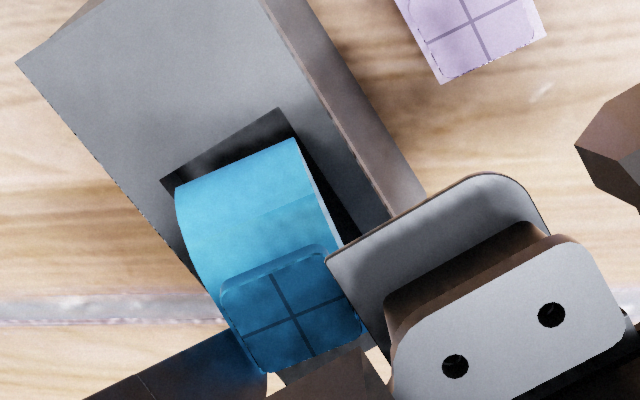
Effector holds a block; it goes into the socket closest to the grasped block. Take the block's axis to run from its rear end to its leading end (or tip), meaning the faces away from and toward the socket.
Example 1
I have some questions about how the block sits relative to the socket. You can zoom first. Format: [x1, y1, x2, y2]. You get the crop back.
[40, 40, 400, 400]
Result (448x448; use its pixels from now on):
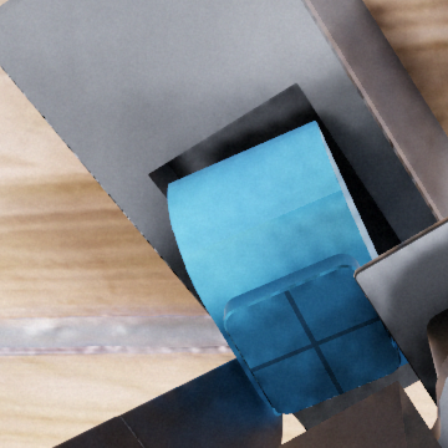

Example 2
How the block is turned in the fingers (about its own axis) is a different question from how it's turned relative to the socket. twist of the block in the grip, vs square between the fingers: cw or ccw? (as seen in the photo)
cw

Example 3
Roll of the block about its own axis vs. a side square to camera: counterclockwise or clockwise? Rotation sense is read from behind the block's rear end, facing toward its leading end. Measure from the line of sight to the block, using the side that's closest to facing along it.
Counterclockwise

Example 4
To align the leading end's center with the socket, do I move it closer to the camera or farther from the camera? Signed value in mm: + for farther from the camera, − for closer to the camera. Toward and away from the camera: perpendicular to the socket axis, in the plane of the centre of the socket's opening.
-3.0

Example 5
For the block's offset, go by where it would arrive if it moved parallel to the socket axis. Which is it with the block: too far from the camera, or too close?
Too far from the camera, 3.0 mm.

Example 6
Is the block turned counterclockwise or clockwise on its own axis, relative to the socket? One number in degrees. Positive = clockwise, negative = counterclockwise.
8

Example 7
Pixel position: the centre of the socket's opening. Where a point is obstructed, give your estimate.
(291, 225)

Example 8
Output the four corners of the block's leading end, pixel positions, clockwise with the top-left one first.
(167, 183), (315, 119), (401, 306), (270, 359)

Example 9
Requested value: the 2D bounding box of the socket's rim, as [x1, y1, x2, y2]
[147, 82, 420, 347]

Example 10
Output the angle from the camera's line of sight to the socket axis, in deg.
27

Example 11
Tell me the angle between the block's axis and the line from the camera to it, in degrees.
29

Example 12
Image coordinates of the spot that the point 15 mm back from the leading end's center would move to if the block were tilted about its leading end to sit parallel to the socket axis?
(294, 285)

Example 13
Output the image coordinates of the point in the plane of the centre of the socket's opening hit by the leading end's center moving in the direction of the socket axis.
(290, 238)
